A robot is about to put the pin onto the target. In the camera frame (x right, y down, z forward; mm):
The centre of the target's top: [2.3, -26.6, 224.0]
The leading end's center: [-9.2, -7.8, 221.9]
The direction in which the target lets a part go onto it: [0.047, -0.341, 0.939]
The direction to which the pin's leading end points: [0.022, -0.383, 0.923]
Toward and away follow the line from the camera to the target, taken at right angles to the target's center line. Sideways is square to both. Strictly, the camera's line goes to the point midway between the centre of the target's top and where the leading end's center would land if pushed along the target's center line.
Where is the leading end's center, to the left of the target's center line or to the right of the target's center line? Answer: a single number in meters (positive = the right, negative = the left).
-0.0070

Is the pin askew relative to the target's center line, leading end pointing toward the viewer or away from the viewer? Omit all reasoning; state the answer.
Toward

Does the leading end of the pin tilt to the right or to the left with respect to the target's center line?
Left

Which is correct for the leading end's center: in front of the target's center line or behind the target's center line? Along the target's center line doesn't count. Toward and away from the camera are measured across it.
Behind
